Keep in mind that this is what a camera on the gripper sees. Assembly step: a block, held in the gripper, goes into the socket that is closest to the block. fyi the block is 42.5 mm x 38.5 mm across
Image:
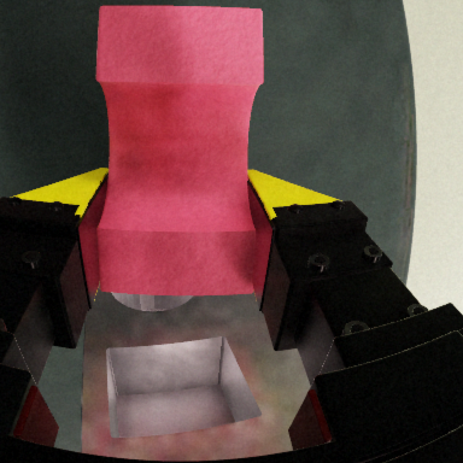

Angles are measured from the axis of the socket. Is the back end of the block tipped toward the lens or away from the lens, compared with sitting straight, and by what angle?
Away from the lens, 7°

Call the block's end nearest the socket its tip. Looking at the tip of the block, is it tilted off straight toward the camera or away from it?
Toward

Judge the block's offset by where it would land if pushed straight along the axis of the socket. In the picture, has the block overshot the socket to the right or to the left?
It has overshot to the right.

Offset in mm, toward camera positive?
-19.1 mm

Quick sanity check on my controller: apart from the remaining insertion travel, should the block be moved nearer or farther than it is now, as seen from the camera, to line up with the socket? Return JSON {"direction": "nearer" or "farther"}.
{"direction": "nearer"}

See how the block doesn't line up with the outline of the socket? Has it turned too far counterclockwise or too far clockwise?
clockwise

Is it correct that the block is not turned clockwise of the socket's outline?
No

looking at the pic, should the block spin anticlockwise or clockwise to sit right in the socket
anticlockwise
